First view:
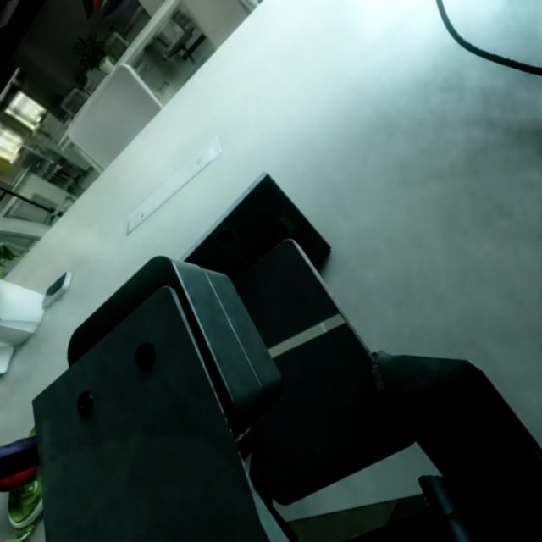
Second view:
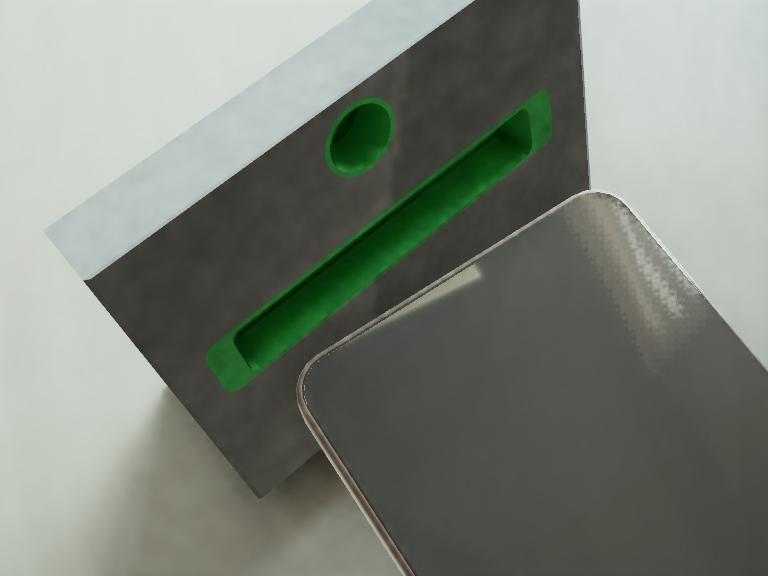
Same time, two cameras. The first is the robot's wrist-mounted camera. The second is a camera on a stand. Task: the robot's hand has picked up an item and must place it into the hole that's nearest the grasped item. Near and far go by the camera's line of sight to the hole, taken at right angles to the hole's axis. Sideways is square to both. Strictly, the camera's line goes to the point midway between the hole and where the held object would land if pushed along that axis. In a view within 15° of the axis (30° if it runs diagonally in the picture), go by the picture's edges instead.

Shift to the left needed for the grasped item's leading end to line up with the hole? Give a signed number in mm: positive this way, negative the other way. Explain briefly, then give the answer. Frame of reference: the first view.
Leading end at (254, 268), hole at (250, 260)
Gap along the axis ≈ 18.4 mm
Pushed straight in, it lands at (251, 260)
Its miss has a component of 0.3 px to the right
Scale that way ≈ 1.09 px/mm
Offset = 0.3 / 1.09 = 0.3 mm
Answer: 0.3

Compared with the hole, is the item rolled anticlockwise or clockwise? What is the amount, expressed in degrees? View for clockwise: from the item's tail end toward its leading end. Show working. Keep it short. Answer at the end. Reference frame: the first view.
Across its leading end, its midline runs from (222, 294) to (289, 240)
Matched to the hole, that would run from (223, 294) to (288, 240)
So it's rolled about 1° clockwise
Answer: Clockwise, 1°

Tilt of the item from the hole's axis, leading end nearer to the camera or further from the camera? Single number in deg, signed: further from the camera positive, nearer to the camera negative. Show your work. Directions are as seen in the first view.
Leading end at (254, 268)
50 mm back along its center line: (275, 316)
If it were straight, that would be at (267, 299)
The difference has a component of 21.3 px further from the camera
At about 1.16 px/mm, that's 21.3 / 1.16 = 18.4 mm
Its tail end leans asin(18.4 / 50) = 22° that way, so its leading end points nearer to the camera
Answer: -22

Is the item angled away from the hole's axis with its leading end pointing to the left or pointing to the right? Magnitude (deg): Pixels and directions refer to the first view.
Left, 1°
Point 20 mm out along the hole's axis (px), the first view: (254, 269)
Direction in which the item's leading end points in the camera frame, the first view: [-0.35, -0.69, 0.63]
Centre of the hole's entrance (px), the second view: (393, 236)
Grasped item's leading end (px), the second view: (447, 279)
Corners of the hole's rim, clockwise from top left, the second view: (229, 337), (527, 104), (533, 150), (253, 374)
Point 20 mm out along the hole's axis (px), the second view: (451, 283)
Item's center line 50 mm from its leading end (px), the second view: (591, 474)
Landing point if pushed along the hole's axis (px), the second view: (394, 236)

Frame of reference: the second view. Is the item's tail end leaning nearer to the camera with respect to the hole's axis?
No

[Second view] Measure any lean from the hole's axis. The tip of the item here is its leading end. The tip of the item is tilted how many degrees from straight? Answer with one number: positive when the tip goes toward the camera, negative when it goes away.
+16°
